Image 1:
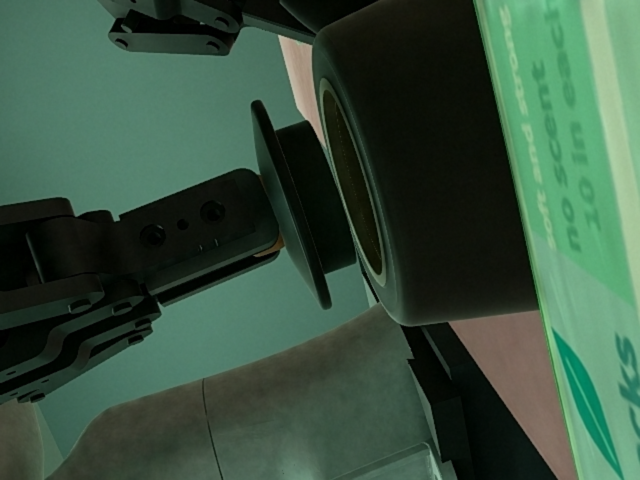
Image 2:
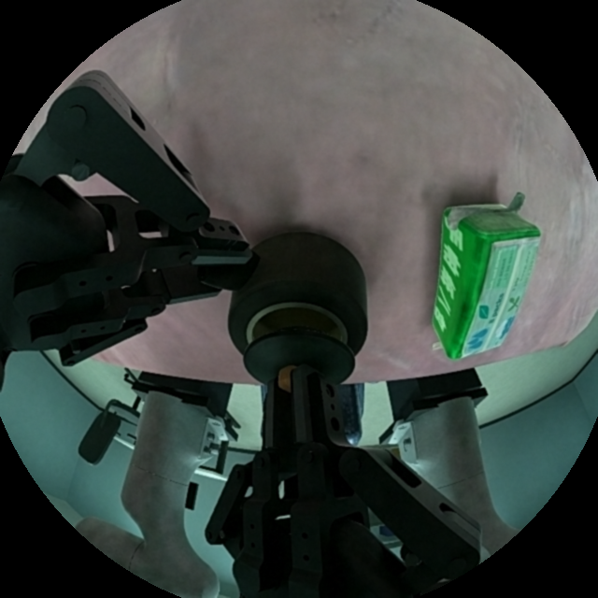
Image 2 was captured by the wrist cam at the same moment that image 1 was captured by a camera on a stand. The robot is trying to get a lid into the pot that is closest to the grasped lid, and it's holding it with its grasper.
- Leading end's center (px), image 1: [331, 192]
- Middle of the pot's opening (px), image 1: [351, 183]
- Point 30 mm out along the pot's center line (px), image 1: [248, 213]
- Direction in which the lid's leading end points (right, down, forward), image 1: [0.94, -0.33, 0.05]
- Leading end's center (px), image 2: [299, 349]
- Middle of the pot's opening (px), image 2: [296, 341]
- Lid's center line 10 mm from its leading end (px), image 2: [299, 364]
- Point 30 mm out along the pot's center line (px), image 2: [293, 385]
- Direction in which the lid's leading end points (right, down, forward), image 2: [0.04, -0.65, 0.75]
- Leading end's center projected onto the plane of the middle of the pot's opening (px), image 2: [300, 341]
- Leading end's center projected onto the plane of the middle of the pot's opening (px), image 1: [352, 185]

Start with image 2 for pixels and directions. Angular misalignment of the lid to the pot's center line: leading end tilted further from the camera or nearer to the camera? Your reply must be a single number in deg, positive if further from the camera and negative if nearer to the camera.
-3

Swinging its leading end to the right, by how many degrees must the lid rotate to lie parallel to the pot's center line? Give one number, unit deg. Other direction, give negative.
0
